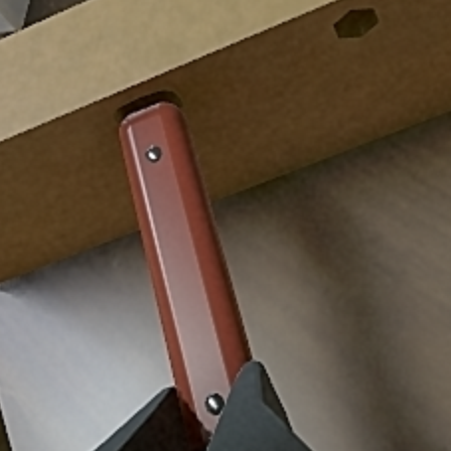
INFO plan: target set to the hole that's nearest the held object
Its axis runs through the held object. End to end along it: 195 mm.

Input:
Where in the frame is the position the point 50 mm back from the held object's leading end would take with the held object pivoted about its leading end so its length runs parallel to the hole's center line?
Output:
[193, 300]
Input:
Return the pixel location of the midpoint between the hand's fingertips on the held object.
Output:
[222, 400]
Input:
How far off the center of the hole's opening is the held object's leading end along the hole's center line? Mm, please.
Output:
4 mm
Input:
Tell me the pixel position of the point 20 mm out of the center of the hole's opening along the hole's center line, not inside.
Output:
[163, 176]
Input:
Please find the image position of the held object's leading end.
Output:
[149, 111]
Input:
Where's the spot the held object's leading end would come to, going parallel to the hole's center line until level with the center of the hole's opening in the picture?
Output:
[146, 100]
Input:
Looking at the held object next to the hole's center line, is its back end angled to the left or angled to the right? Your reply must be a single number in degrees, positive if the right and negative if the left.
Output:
1
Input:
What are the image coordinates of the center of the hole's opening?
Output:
[147, 109]
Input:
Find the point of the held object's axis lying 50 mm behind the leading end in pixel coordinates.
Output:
[198, 309]
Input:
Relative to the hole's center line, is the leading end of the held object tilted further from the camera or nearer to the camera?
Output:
nearer
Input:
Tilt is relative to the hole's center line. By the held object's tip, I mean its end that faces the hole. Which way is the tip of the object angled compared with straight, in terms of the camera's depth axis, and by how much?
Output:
Toward the camera, 7°
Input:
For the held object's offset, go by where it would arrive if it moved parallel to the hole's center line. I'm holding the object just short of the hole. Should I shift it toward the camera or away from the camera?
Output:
I should shift it away from the camera.
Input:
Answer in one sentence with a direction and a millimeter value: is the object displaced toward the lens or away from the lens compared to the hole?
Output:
It is displaced 4 mm toward the lens.
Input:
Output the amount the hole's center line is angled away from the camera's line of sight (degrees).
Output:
55°
